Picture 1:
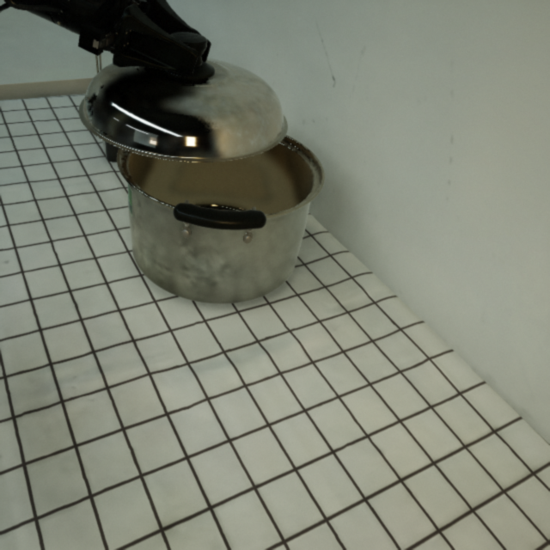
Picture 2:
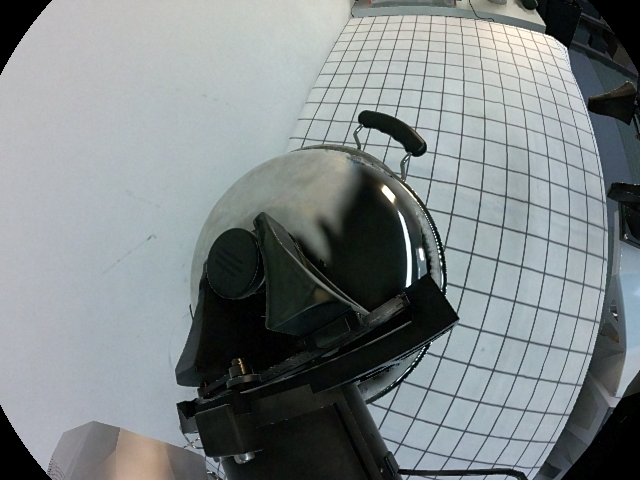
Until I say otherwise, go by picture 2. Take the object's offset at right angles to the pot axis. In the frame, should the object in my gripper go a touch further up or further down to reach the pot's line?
up

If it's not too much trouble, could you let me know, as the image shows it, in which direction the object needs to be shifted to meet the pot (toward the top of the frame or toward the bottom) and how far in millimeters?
Toward the top of the frame, 29.4 mm

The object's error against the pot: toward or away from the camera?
Toward
